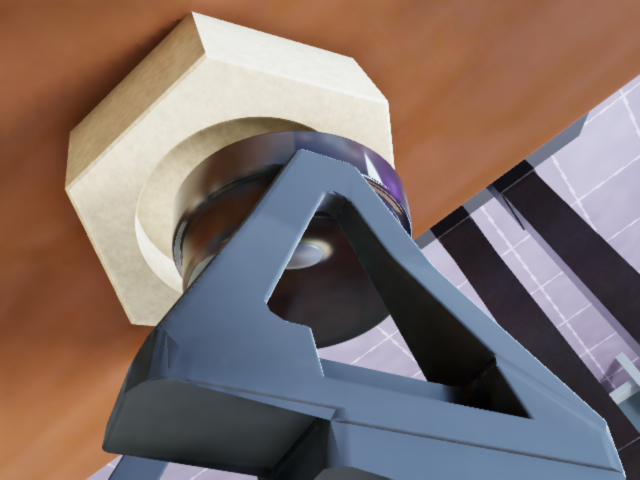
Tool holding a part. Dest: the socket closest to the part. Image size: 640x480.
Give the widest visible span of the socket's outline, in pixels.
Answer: 227
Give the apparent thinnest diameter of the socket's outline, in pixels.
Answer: 185
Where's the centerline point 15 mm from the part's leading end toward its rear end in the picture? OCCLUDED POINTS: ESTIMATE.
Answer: [295, 266]
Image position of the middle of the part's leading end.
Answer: [291, 222]
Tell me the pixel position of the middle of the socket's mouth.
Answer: [252, 220]
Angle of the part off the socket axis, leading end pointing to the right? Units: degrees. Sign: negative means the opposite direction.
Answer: 12
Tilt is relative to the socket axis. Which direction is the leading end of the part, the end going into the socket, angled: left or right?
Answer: right
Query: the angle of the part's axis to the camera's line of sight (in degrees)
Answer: 47
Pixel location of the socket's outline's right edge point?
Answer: [357, 183]
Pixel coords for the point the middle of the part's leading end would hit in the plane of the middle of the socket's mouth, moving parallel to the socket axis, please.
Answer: [281, 197]
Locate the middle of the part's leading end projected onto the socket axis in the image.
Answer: [260, 246]
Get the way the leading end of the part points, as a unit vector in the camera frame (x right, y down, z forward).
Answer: [-0.10, -0.75, 0.65]
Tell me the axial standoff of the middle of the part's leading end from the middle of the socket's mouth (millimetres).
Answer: 12.6
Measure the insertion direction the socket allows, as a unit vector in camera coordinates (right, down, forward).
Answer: [-0.26, -0.58, 0.77]
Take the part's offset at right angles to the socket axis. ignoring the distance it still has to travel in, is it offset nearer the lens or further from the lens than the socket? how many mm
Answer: nearer the lens, 4.1 mm
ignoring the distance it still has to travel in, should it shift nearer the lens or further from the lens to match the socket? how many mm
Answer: further from the lens, 4.1 mm
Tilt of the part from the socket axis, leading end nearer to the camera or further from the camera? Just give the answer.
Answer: nearer
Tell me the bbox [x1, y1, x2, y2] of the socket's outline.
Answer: [135, 116, 359, 305]
